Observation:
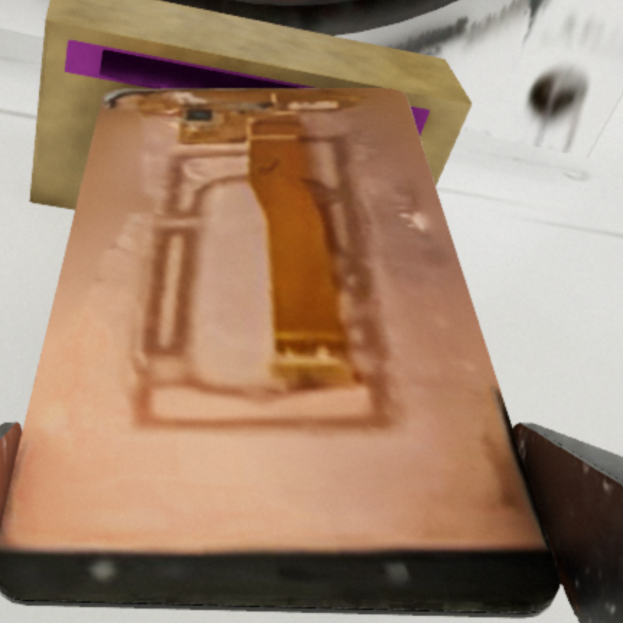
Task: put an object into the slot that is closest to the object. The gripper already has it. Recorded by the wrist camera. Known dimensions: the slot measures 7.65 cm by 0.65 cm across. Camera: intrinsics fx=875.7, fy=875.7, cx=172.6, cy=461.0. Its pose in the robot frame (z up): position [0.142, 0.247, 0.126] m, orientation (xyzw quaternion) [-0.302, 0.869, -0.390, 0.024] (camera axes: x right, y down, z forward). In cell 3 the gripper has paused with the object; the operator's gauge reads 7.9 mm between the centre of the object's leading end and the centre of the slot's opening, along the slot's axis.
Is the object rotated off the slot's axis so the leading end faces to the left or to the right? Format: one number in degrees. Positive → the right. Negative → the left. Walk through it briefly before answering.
Leading end at [252, 93]
50 mm back along its center line: [256, 198]
If it were straight, that would be at [272, 195]
The difference has a component of 16.7 px to the left
At about 4.95 px/mm, that's 16.7 / 4.95 = 3.4 mm
Its rear end leans asin(3.4 / 50) = 4° that way, so its leading end points to the right
Answer: 4

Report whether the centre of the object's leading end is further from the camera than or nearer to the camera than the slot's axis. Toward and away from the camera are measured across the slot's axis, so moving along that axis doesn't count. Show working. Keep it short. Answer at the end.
Leading end at [252, 93], slot at [251, 91]
Gap along the axis ≈ 7.9 mm
Pushed straight in, it lands at [250, 80]
Its miss has a component of 10.4 px nearer to the camera
Scale that way ≈ 3.94 px/mm
Offset = 10.4 / 3.94 = 2.6 mm
Answer: nearer

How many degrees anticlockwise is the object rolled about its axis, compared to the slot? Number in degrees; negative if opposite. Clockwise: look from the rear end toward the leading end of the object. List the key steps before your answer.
Across its leading end, its midline runs from [112, 94] to [394, 93]
Matched to the slot, that would run from [113, 63] to [386, 123]
So it's rolled about 12° anticlockwise
Answer: 12

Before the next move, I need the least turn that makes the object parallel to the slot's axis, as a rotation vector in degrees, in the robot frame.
[1, 1, 4]

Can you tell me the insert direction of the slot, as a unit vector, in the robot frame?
[0.57, -0.82, 0.00]

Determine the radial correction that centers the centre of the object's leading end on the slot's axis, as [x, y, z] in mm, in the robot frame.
[-0.8, -0.5, -2.5]

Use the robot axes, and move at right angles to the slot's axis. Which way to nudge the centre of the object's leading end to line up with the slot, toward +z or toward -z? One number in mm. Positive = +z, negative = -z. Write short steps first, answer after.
Move to the right ≈ -0.3 mm, along [-0.74, -0.51, 0.44]
Move further from the camera ≈ 2.7 mm, along [-0.36, -0.25, -0.90]
z: -0.3 × 0.44 + 2.7 × -0.9 = -2.6 mm
Answer: -2.6

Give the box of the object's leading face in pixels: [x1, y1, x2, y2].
[112, 87, 395, 100]

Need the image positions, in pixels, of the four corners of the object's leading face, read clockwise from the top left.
[112, 88], [395, 87], [393, 99], [113, 100]

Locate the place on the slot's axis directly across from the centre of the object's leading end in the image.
[253, 104]
